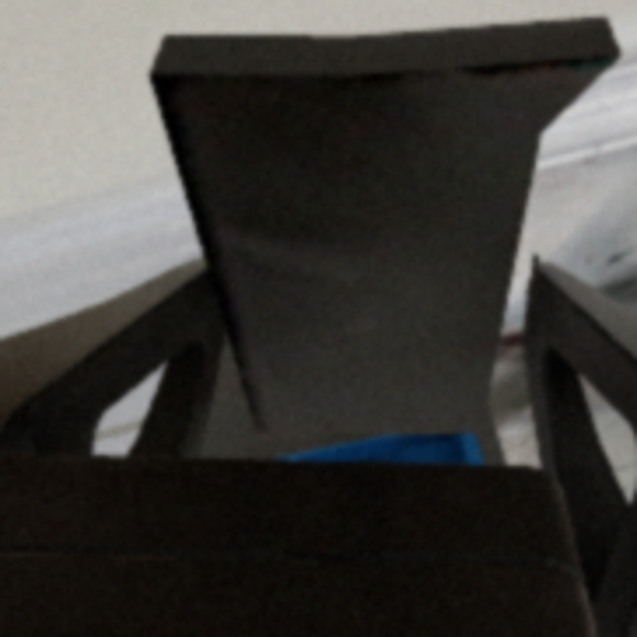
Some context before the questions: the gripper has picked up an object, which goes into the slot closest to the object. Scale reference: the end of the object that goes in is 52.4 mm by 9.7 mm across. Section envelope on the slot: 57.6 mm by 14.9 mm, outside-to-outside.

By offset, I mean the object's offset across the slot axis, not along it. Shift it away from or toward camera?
Away
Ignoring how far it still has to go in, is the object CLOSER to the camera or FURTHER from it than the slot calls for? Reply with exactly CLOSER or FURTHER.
CLOSER
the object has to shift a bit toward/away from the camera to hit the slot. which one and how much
away, 11.4 mm
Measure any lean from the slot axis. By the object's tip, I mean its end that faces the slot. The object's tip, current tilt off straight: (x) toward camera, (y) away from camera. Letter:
x
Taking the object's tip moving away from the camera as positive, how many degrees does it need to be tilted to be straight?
4°
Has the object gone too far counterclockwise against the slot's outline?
No
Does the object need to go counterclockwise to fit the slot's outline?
Yes
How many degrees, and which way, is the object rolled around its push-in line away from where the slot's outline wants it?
11° clockwise.
